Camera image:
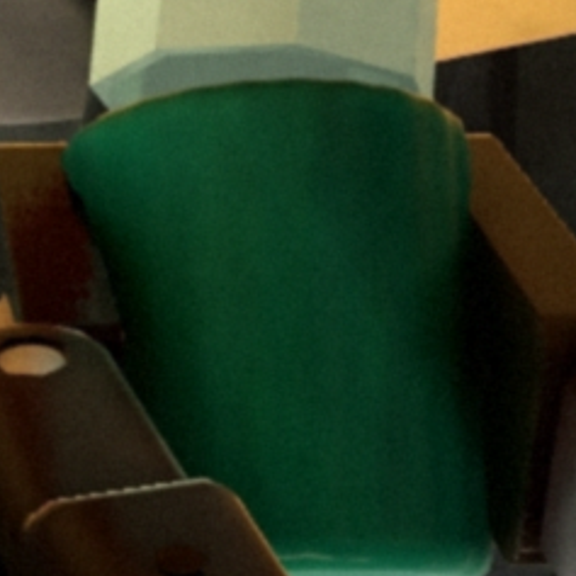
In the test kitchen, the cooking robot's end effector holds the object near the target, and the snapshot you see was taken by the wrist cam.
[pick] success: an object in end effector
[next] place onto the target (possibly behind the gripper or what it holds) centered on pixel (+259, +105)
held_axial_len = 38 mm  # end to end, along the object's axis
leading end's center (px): (259, 141)
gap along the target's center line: 2.3 mm
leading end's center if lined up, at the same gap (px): (258, 131)
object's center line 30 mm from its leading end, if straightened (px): (236, 485)
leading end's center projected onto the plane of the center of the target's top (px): (260, 115)
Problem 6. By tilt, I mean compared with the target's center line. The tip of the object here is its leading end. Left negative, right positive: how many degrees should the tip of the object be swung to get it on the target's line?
6°
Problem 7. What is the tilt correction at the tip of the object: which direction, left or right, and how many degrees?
Right, 6°
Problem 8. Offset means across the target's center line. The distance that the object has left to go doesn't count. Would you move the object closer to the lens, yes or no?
Yes
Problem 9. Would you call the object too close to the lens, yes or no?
No
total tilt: 6°
